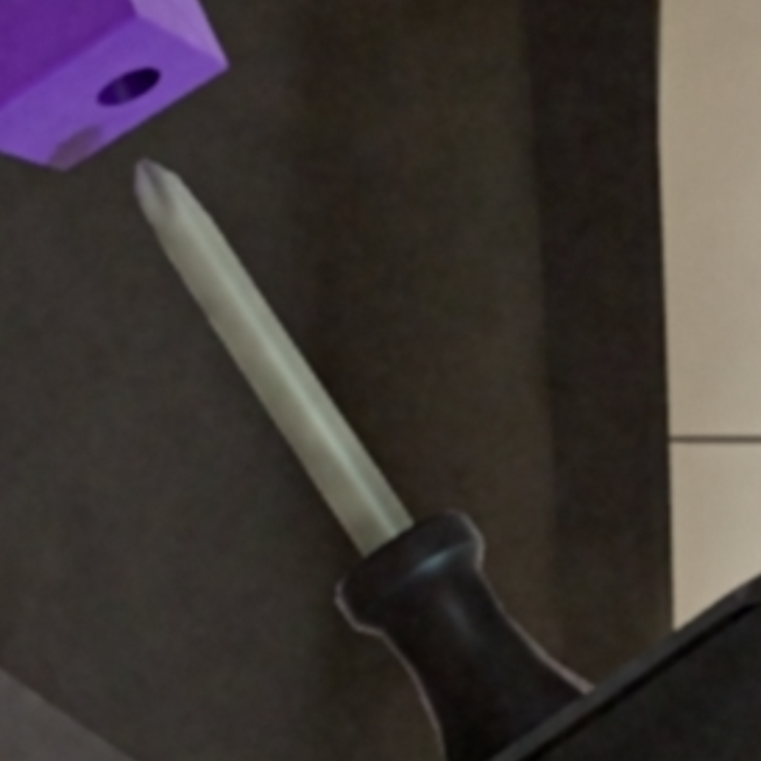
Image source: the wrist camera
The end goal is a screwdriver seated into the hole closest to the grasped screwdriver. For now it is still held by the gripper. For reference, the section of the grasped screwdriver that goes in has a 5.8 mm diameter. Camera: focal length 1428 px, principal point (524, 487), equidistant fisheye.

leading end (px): (142, 163)
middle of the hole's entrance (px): (128, 87)
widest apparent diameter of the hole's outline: 70 px
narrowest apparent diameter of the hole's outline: 28 px
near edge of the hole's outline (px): (123, 74)
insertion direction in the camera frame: [-0.44, -0.90, 0.04]
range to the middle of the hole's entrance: 16.2 cm
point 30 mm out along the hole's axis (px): (236, 323)
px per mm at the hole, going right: 9.0
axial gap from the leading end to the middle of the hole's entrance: 9 mm
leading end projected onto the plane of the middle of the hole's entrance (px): (113, 98)
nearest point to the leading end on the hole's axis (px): (158, 152)
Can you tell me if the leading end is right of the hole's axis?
no
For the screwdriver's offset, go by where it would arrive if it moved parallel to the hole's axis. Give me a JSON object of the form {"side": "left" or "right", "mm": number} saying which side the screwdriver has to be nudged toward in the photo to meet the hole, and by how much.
{"side": "right", "mm": 2}
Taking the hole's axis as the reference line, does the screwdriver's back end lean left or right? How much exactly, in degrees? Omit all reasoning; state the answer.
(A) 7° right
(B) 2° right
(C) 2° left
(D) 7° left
A
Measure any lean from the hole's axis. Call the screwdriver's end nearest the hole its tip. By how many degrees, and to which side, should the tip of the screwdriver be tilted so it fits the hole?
7° to the right
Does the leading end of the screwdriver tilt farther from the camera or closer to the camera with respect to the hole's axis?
farther
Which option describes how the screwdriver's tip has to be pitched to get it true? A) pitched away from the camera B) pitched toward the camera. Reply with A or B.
B
